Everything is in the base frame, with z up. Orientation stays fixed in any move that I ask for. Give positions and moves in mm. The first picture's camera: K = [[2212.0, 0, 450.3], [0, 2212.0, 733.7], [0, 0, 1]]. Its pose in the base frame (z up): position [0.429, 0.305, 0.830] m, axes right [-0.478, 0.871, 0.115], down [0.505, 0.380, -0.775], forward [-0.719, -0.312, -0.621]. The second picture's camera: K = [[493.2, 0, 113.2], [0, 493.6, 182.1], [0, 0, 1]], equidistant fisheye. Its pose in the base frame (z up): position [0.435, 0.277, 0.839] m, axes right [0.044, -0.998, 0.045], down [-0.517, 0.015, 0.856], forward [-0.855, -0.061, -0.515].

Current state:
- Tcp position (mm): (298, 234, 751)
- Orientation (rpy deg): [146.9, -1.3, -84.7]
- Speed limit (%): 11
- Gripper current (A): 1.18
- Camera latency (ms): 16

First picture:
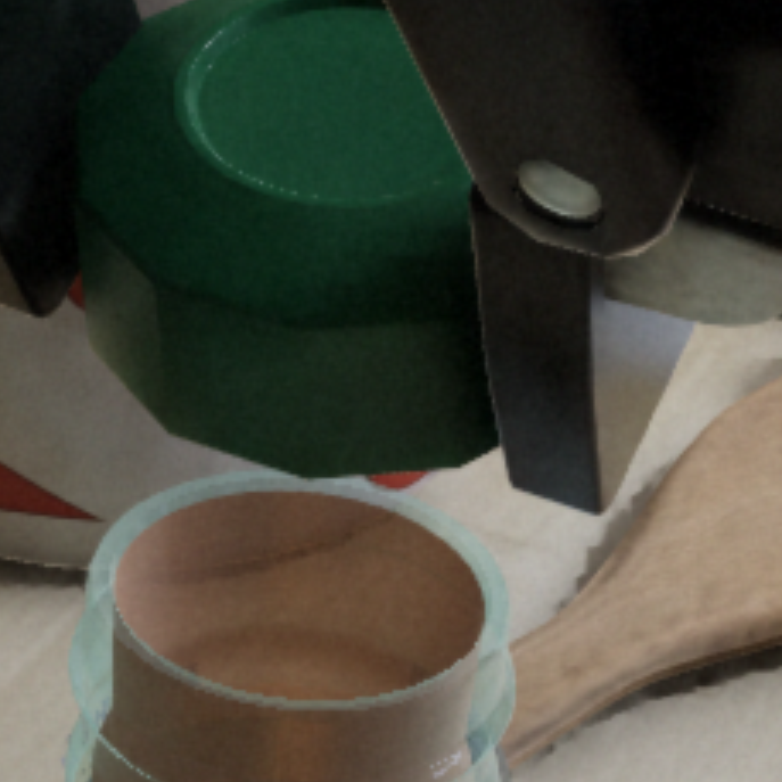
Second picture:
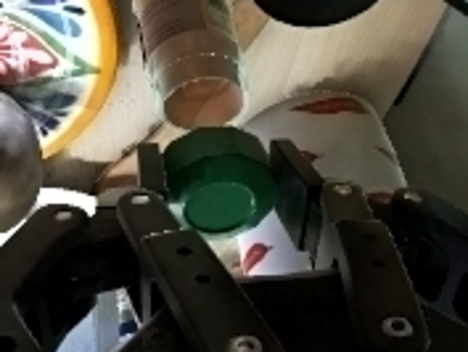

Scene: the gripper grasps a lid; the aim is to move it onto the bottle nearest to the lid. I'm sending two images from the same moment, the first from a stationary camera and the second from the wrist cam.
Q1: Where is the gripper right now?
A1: (298, 234, 751)
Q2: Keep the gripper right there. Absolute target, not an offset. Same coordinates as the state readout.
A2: (298, 234, 751)
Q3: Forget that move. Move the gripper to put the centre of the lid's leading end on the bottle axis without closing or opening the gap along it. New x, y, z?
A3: (301, 233, 751)
